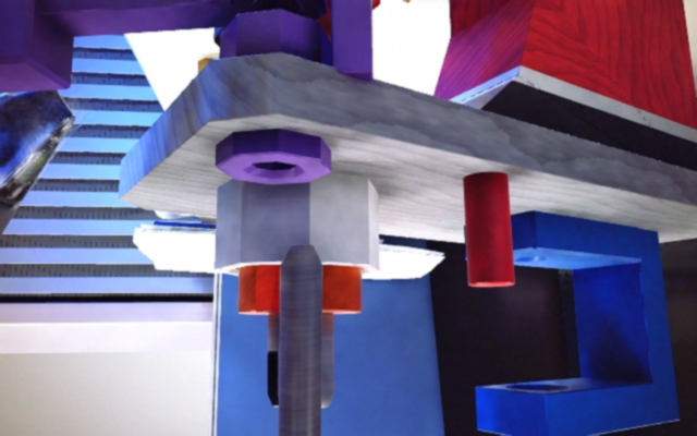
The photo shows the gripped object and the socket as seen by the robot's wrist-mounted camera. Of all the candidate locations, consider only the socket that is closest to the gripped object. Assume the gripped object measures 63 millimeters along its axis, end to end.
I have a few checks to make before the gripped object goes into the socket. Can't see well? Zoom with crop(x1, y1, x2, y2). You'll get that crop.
crop(110, 40, 480, 410)
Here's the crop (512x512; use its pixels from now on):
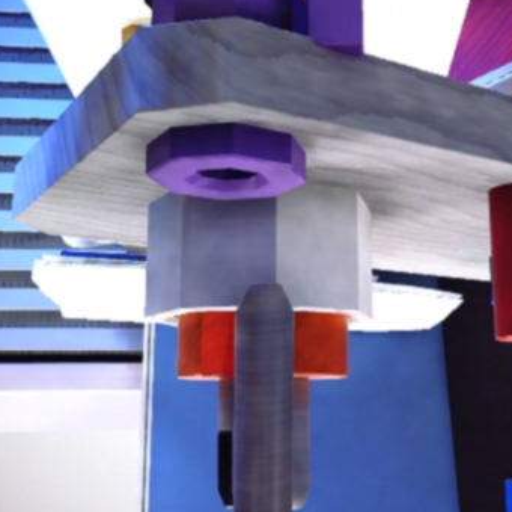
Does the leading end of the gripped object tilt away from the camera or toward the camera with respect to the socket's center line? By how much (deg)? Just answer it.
Toward, 9 degrees
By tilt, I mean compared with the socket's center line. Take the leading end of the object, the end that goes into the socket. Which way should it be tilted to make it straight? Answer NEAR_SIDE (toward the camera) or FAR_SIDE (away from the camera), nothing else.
FAR_SIDE
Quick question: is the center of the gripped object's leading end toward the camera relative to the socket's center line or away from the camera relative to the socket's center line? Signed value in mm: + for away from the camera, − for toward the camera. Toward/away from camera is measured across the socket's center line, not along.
+0.2
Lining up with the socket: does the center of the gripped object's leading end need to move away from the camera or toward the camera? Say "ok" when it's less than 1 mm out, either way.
ok
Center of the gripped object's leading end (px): (265, 282)
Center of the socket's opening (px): (227, 180)
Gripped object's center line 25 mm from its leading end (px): (262, 494)
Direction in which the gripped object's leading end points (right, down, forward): [0.01, -1.00, 0.03]
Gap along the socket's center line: 12.5 mm
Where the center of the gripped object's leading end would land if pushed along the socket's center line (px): (266, 181)
